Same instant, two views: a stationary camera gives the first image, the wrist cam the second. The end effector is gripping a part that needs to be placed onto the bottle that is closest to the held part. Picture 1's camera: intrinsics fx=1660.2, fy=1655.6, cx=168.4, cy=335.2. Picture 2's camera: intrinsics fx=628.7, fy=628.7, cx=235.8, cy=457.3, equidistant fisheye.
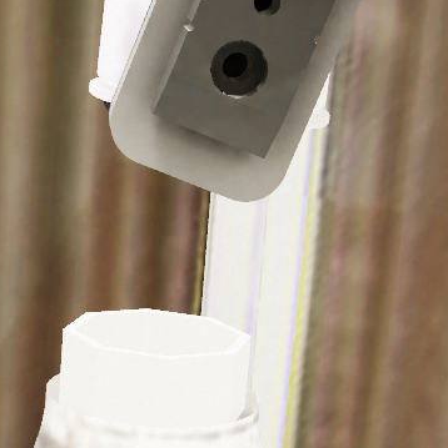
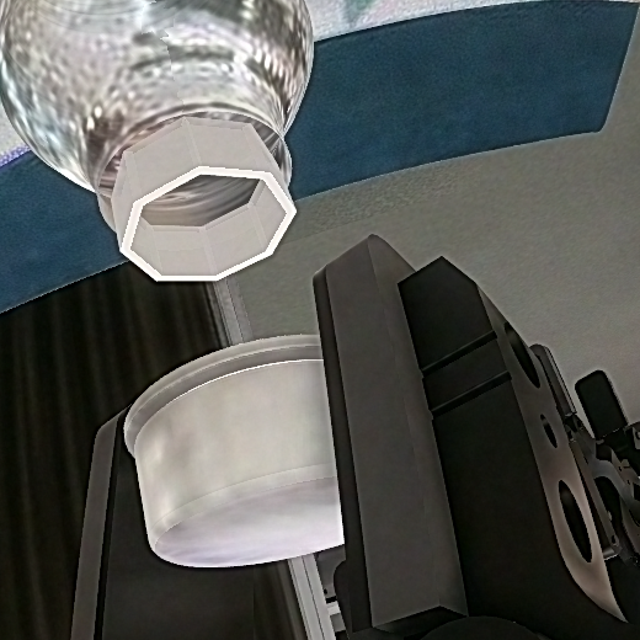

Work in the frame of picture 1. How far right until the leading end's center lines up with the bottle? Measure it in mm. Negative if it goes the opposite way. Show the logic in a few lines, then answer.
Leading end at (208, 107), bottle at (158, 332)
Gap along the axis ≈ 31.6 mm
Pushed straight on, it lands at (189, 340)
Its miss has a component of 31.5 px right
Scale that way ≈ 7.34 px/mm
Offset = 31.5 / 7.34 = 4.3 mm
Answer: -4.3

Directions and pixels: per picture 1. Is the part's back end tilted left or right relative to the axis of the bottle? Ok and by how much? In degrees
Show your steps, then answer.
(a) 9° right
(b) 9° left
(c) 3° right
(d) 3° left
Leading end at (208, 107)
10 mm back along its center line: (219, 30)
If it were straight, that would be at (215, 30)
The difference has a component of 4.3 px right
At about 7.77 px/mm, that's 4.3 / 7.77 = 0.6 mm
Its back end leans asin(0.6 / 10) = 3° that way, so its leading end points left
Answer: c

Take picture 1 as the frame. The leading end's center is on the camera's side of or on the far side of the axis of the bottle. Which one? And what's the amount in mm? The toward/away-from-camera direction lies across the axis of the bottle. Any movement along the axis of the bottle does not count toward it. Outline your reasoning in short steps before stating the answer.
Picture 1: leading end at (208, 107), bottle at (158, 332)
Picture 2: leading end at (264, 412), bottle at (208, 230)
Let g be the gap along the axis, d the offset away from picture 1's camera, and s the offset to the right in picture 1
s ≈ 4.3 mm
In picture 1 it looks 29.8 mm out along the axis: 0.96 g + 0.26 d = 29.8
In picture 2 it looks 0.3 mm across the axis (right is positive): -0.86 d - 0.51 s = 0.3
Solving: g = 31.8 mm, d = -2.9 mm
Answer: Camera's side, 2.9 mm

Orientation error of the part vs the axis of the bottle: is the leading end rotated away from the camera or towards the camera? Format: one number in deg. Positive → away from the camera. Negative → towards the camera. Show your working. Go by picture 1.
Leading end at (208, 107)
10 mm back along its center line: (219, 30)
If it were straight, that would be at (215, 30)
The difference has a component of 0.1 px away from the camera
At about 0.67 px/mm, that's 0.1 / 0.67 = 0.1 mm
Its back end leans asin(0.1 / 10) = 1° that way, so its leading end points towards the camera
Answer: -1
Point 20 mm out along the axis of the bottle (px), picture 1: (169, 188)
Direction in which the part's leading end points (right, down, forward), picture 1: [-0.13, 0.96, 0.25]
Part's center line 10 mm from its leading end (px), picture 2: (283, 496)
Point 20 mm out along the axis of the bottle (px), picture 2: (243, 346)
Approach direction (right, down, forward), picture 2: [-0.24, -0.91, 0.33]
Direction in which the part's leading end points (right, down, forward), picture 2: [-0.19, -0.91, 0.36]
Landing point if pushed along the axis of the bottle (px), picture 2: (203, 206)
